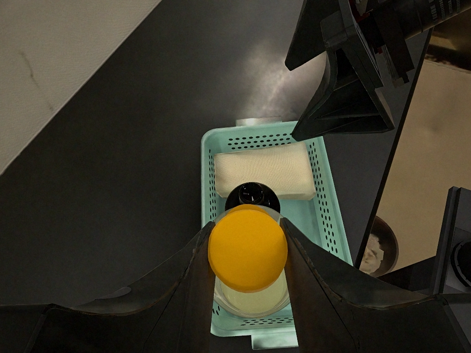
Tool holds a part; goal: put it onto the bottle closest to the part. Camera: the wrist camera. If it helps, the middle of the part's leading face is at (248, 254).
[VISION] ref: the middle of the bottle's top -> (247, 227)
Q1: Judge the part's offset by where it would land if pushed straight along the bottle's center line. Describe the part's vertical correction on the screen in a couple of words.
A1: Move it up
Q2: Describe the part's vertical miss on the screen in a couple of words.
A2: Too far down
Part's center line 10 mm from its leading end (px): (247, 249)
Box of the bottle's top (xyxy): [221, 203, 272, 253]
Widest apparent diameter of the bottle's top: 51 px
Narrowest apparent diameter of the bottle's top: 49 px
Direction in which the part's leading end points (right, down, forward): [0.07, 0.44, 0.90]
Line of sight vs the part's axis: 11°
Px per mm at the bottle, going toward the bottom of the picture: 1.8
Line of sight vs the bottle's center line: 16°
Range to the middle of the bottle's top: 15.6 cm
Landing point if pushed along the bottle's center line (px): (249, 261)
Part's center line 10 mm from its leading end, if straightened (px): (247, 249)
